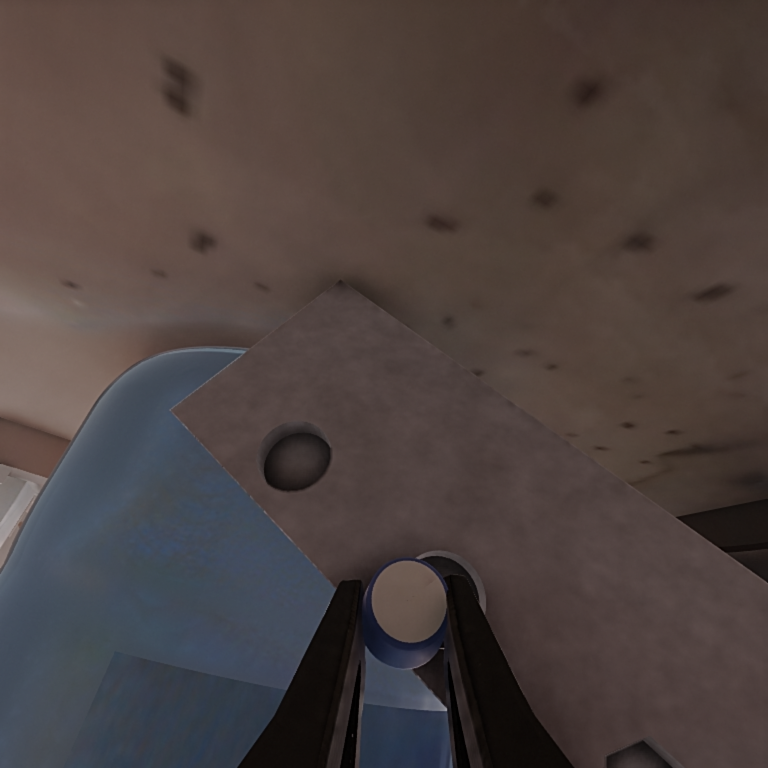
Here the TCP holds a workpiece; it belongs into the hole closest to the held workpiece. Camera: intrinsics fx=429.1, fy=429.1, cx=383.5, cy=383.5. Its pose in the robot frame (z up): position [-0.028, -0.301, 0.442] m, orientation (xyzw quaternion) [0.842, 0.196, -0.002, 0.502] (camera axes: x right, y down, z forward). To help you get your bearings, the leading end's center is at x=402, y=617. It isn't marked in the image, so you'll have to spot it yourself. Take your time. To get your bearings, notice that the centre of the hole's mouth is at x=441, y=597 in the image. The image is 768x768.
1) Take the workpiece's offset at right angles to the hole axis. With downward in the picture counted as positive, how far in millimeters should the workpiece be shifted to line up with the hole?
-5.4 mm
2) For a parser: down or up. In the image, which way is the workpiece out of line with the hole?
down
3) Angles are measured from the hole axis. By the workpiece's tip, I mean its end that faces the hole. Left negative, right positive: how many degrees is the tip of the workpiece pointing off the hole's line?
-4°
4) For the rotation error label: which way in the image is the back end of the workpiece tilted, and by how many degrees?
Right, 4°
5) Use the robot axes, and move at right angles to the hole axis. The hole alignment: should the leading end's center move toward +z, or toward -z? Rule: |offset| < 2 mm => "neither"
-z
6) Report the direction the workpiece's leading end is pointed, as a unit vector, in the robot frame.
[0.31, -0.93, 0.18]
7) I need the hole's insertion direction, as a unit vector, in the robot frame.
[0.34, -0.94, 0.00]
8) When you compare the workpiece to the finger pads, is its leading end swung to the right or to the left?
left
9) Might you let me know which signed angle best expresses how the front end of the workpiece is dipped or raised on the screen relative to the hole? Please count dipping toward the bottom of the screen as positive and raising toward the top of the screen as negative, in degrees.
+10°
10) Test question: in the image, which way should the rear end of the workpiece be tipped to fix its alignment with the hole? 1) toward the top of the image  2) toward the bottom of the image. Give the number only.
2
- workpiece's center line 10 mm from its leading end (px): x=406, y=606
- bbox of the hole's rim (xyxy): [397, 550, 486, 649]
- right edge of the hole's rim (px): x=485, y=597
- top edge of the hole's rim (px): x=438, y=550
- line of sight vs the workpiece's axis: 13°
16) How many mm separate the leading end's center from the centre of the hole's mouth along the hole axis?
Unclear when looking along the axis: about 14 to 28 mm. A side view would settle it.
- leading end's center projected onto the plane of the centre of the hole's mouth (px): x=400, y=620
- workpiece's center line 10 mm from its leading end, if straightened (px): x=403, y=615
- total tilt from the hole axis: 11°
